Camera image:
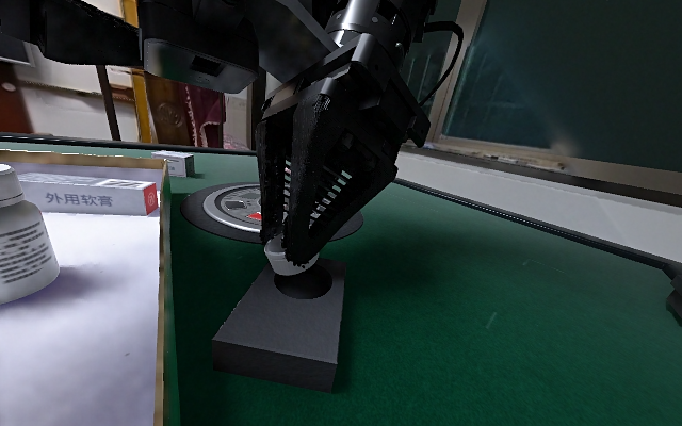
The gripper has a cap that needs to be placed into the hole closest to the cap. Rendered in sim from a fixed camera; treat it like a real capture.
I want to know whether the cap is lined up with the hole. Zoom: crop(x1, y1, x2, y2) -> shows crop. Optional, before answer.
crop(240, 200, 380, 340)
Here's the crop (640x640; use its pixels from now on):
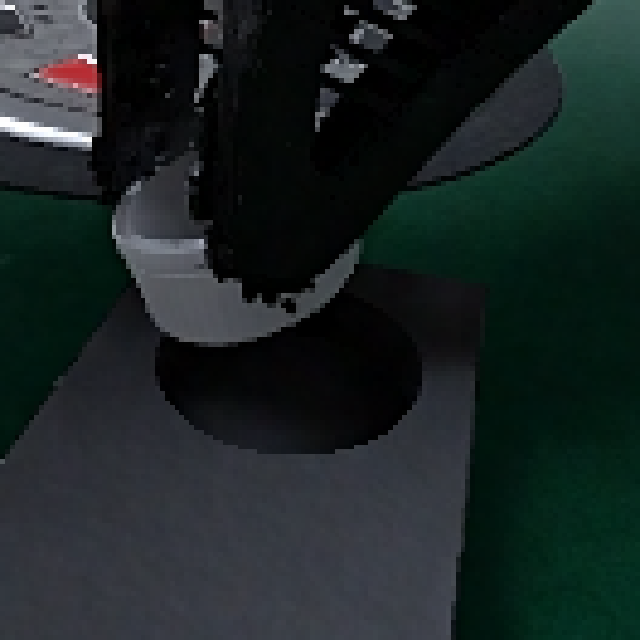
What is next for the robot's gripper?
Tilt the cap's tail end 22° to the right, pivoting on its lower end. Move the cap 5.9 mm to the right and 8.0 mm nearer to the camera. Then guide it straight in.
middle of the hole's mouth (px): [292, 358]
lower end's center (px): [259, 275]
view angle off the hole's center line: 52°
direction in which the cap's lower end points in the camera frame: [0.21, 0.90, 0.39]
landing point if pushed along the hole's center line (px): [254, 320]
